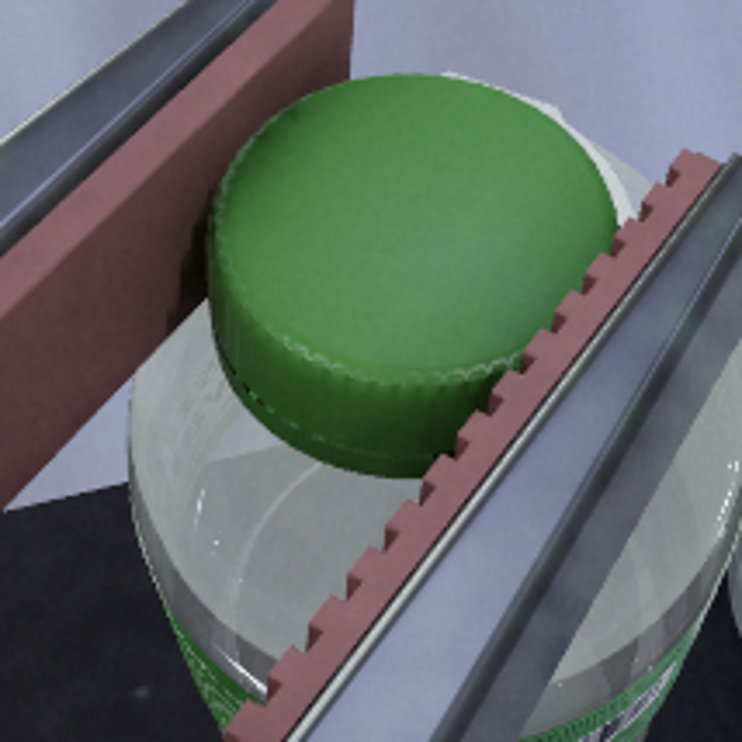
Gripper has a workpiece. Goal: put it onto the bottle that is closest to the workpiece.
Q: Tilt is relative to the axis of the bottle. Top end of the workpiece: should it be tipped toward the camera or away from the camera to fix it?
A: toward
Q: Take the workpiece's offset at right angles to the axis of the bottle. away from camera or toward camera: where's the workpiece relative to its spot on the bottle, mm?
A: toward camera, 13 mm
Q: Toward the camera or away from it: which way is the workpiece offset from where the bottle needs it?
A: Toward
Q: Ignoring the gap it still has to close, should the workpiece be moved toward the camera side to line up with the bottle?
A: No
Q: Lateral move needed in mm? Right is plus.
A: 3 mm
